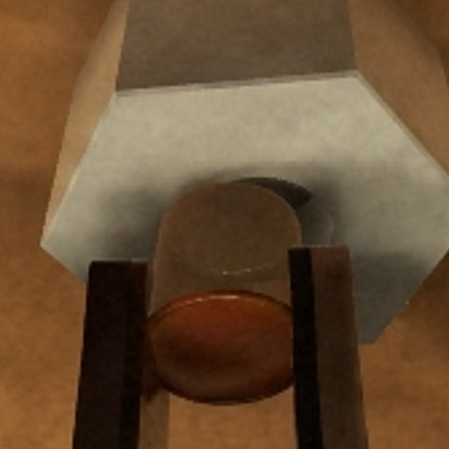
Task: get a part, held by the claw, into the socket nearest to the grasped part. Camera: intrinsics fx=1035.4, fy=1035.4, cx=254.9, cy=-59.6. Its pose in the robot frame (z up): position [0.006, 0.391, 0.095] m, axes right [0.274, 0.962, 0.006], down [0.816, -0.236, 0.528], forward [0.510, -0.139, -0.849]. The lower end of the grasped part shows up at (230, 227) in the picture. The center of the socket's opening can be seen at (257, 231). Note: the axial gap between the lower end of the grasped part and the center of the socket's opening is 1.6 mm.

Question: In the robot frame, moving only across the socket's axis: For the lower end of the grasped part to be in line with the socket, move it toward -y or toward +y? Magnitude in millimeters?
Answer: 3 mm +y
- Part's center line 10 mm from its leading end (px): (227, 291)
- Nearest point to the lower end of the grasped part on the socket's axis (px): (257, 241)

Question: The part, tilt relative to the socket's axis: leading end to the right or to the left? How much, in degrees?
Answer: 1 degree right

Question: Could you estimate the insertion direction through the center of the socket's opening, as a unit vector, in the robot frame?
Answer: [0.00, 0.00, -1.00]

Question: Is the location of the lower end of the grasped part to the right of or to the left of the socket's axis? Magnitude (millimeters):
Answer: 4 mm left

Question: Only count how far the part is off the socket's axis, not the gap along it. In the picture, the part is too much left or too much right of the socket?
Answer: Too much left
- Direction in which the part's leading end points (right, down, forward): [0.00, -0.54, 0.84]

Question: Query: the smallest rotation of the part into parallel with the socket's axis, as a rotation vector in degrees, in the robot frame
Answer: [-1, -1, 0]
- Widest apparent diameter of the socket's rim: 150 px
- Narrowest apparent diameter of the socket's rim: 104 px

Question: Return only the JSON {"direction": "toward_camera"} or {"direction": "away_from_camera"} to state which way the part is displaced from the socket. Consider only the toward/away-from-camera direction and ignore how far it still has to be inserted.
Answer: {"direction": "toward_camera"}

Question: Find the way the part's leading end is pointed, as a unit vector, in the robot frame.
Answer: [-0.01, 0.01, -1.00]
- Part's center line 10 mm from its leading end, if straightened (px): (228, 290)
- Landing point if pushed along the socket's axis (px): (230, 218)
